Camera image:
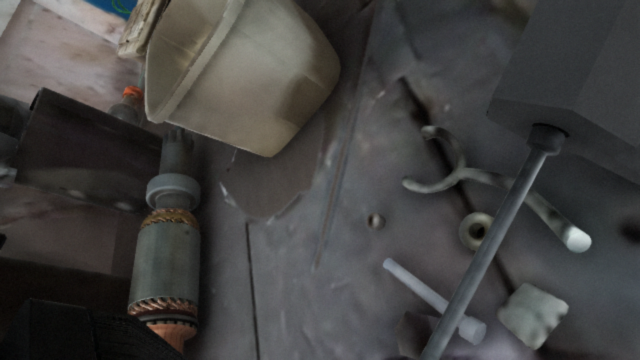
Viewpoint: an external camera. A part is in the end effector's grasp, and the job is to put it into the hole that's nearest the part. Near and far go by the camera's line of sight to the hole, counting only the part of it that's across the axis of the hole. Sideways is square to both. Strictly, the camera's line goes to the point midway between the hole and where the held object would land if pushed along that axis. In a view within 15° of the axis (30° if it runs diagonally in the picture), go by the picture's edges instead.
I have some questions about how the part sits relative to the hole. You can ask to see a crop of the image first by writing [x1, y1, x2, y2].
[480, 100, 620, 240]
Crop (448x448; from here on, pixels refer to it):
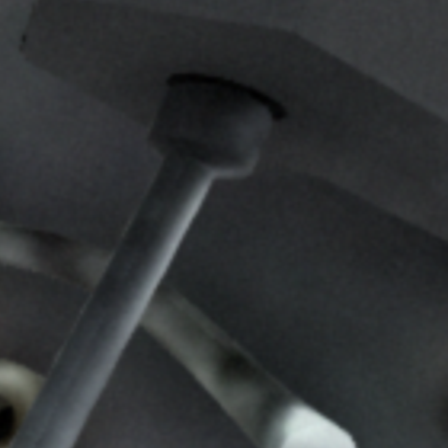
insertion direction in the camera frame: [0.43, -0.90, -0.02]
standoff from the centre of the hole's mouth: 0.8 mm
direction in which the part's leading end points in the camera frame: [0.48, -0.87, 0.06]
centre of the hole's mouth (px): (225, 97)
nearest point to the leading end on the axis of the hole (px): (220, 107)
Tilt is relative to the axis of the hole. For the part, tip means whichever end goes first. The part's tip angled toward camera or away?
away
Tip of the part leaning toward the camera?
No
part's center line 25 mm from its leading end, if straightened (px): (71, 404)
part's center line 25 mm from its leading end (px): (67, 398)
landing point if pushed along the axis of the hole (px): (224, 94)
